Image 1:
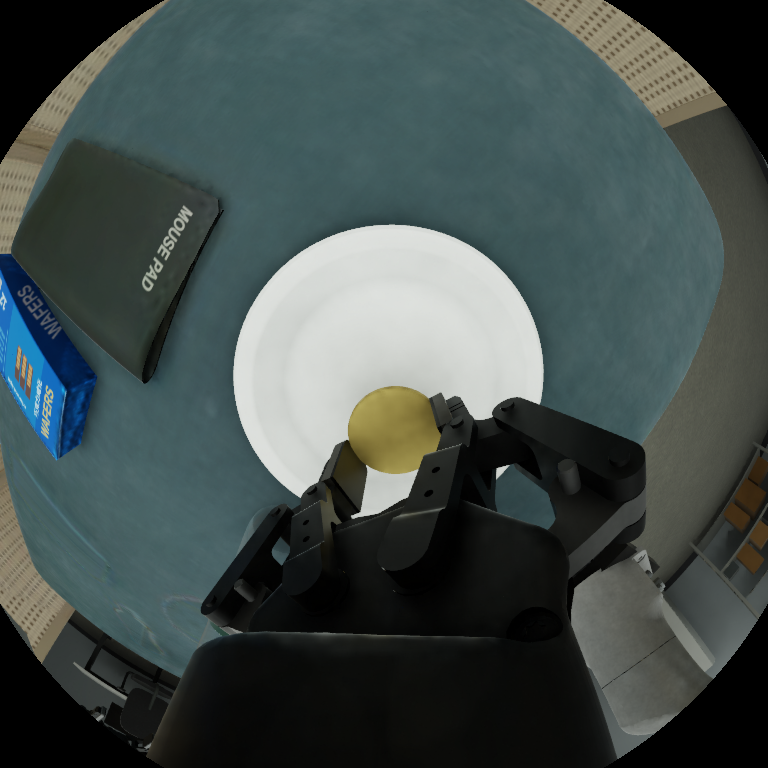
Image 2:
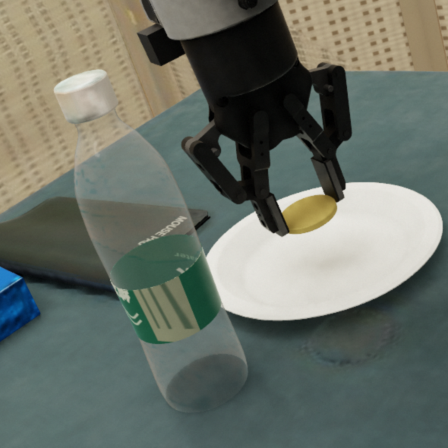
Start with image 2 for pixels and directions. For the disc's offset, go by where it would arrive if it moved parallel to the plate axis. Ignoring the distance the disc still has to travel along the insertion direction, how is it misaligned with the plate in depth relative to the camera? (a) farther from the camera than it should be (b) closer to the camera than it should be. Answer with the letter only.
b
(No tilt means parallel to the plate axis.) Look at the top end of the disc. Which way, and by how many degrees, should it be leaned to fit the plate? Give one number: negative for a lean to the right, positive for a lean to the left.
-6°
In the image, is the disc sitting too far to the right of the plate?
No
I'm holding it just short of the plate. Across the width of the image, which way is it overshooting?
To the left.
